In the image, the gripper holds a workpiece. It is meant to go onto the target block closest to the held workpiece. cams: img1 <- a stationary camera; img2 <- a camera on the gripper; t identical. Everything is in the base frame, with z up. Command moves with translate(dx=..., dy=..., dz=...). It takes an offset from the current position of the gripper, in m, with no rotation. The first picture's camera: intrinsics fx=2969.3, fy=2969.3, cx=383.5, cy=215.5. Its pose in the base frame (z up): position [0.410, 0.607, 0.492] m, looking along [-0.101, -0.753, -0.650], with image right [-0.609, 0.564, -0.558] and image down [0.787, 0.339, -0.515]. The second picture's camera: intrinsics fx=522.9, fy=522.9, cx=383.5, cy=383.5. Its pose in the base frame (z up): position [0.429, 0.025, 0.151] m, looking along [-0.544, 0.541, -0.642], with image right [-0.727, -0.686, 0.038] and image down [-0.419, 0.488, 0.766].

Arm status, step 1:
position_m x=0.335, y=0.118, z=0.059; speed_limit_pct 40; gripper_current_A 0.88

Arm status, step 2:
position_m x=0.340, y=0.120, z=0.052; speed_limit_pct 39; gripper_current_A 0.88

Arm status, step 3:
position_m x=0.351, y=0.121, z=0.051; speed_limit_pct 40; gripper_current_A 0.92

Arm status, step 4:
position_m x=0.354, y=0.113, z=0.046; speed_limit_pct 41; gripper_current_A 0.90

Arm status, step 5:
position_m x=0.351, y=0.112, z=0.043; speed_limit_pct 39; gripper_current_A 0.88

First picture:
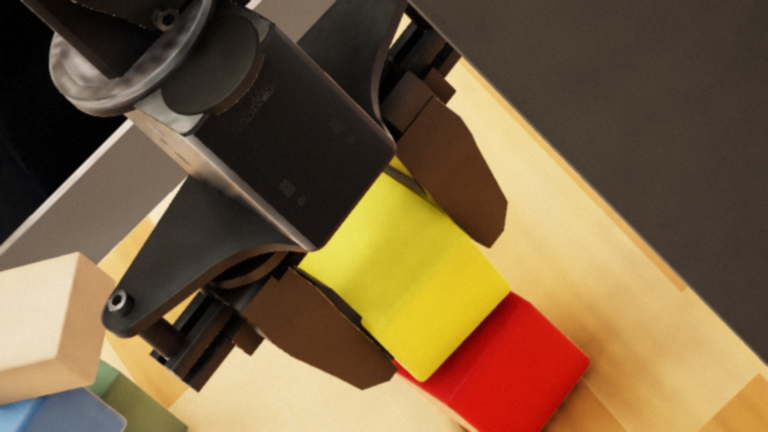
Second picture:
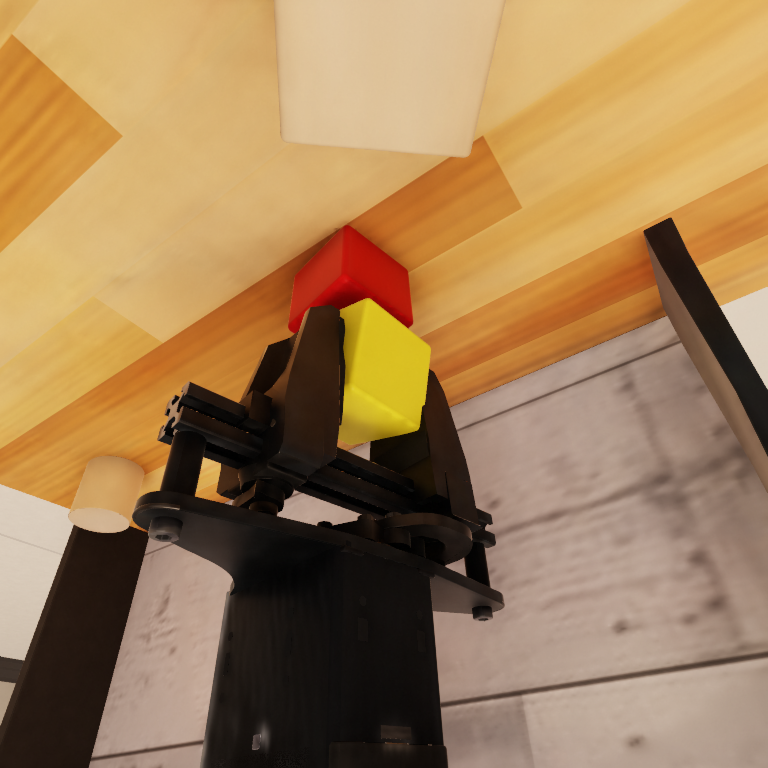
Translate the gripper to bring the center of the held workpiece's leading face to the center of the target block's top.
translate(dx=0.002, dy=0.005, dz=-0.006)

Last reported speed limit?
39%
